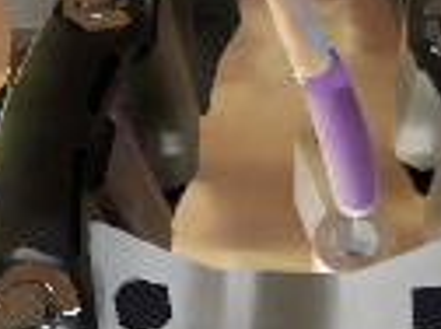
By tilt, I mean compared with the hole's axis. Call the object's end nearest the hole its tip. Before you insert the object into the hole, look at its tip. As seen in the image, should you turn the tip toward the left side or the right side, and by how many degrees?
The left side, 7.9 degrees
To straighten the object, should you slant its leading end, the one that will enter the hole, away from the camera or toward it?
toward
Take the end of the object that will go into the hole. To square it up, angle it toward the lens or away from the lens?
Toward the lens
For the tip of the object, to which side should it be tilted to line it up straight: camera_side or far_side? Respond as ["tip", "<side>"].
["tip", "camera_side"]
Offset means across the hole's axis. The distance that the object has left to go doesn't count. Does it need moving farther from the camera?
No.
